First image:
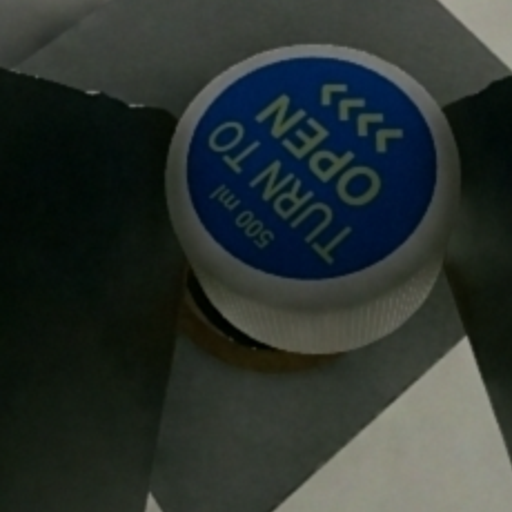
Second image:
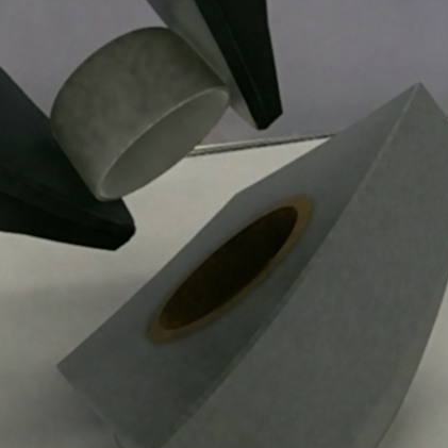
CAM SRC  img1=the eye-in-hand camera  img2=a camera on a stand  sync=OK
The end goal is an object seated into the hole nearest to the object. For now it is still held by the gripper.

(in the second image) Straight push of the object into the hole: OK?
Not yet. Swing the object's back end 2.3° to the left and 12.4° toward the viewer, pivoting on its leading end. Shift the object 0.60 cm to the left and 0.39 cm away from the viewer. Then slide it straight in.
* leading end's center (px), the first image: (315, 221)
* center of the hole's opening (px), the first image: (276, 232)
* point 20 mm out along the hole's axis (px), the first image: (263, 205)
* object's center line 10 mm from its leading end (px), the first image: (312, 183)
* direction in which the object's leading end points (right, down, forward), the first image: [0.08, 0.56, 0.82]
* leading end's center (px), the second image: (167, 147)
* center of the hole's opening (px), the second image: (226, 266)
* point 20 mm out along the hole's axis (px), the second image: (156, 186)
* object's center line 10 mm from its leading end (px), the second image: (133, 106)
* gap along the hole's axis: 2.38 cm
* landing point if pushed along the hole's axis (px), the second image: (254, 248)
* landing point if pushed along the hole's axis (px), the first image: (320, 250)

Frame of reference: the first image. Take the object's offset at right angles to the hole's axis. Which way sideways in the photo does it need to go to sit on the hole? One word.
left
